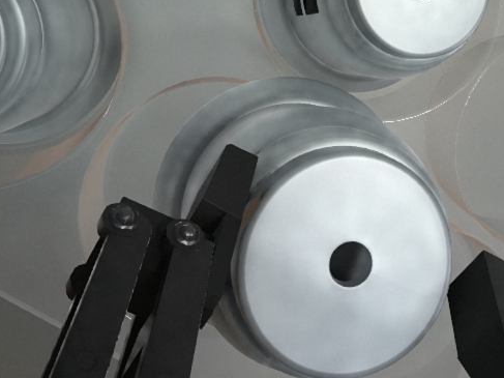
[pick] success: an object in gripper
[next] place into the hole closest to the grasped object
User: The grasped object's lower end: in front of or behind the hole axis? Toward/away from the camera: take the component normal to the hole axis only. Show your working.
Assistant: Leading end at (286, 205), hole at (220, 212)
Gap along the axis ≈ 19.8 mm
Pushed straight in, it lands at (279, 189)
Its miss has a component of 4.1 px toward the viewer
Scale that way ≈ 2.48 px/mm
Offset = 4.1 / 2.48 = 1.7 mm
Answer: in front
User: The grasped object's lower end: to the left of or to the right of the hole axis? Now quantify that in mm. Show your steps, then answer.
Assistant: Leading end at (286, 205), hole at (220, 212)
Gap along the axis ≈ 19.8 mm
Pushed straight in, it lands at (279, 189)
Its miss has a component of 63.0 px to the right
Scale that way ≈ 2.65 px/mm
Offset = 63.0 / 2.65 = 23.8 mm
Answer: 23.8 mm right
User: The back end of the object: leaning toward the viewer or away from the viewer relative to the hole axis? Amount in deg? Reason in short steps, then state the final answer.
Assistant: If it were straight, the object would be seen about 21° from end-on
It's seen about 13° from end-on
Its back end leans 21 - 13 = 8° toward the viewer, so its leading end points away from the viewer
Answer: 8° toward
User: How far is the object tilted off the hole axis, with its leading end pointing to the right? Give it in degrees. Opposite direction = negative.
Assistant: -3
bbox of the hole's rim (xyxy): [77, 80, 348, 337]
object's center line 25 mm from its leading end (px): (300, 217)
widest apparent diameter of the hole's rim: 276 px
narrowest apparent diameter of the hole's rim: 252 px
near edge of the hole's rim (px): (182, 85)
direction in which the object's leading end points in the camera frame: [-0.26, 0.06, 0.96]
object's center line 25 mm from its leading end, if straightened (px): (299, 231)
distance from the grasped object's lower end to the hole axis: 23.8 mm
